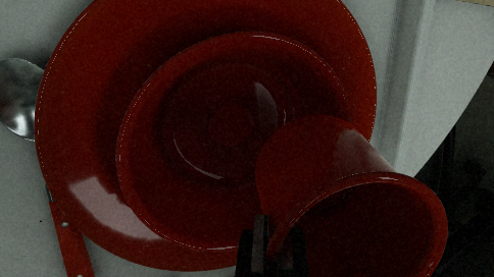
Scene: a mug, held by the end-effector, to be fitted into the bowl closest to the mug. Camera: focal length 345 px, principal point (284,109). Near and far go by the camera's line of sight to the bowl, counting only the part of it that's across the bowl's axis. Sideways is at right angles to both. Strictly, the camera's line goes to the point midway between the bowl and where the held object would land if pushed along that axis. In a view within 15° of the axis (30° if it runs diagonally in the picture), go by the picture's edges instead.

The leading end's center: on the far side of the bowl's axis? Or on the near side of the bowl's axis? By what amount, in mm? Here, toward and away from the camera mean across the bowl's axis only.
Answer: Far side, 27 mm
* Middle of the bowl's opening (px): (249,153)
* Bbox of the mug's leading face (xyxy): [254, 113, 365, 213]
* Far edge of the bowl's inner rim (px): (303,215)
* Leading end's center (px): (312,166)
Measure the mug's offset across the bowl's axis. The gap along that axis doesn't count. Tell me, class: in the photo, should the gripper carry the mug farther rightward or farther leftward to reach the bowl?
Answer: It should carry it farther leftward.
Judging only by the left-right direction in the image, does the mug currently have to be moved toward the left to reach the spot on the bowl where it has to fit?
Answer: Yes
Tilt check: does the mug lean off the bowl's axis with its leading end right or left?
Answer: Right
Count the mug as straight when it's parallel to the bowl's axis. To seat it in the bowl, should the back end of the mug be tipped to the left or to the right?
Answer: right
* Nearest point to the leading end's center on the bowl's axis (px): (259,168)
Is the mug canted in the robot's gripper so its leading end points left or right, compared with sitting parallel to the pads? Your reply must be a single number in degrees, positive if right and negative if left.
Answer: -10
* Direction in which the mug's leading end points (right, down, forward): [-0.21, -0.37, 0.90]
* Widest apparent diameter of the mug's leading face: 115 px
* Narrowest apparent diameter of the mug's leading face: 95 px
